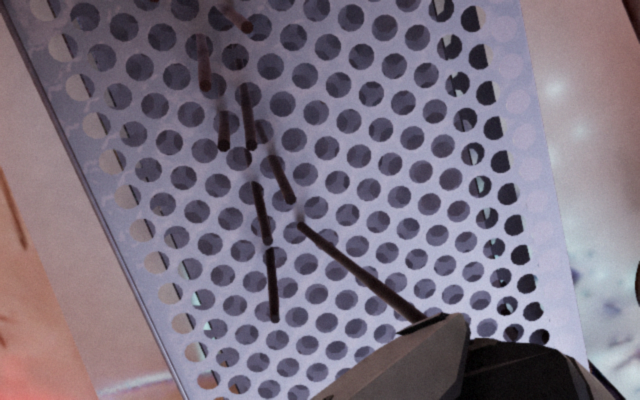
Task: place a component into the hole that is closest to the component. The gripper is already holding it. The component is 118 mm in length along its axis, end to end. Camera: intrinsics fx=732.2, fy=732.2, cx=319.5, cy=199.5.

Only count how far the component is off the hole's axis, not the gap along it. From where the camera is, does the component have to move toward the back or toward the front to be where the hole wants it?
back
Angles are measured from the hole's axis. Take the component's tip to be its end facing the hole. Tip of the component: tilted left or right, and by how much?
Left by 9°
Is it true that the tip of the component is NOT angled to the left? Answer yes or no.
no
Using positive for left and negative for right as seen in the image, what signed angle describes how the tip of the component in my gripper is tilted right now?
9°
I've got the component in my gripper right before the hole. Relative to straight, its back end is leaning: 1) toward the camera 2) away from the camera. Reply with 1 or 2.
1
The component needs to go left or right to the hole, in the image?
Left
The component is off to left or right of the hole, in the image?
Right
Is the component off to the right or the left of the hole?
It's off to the right.
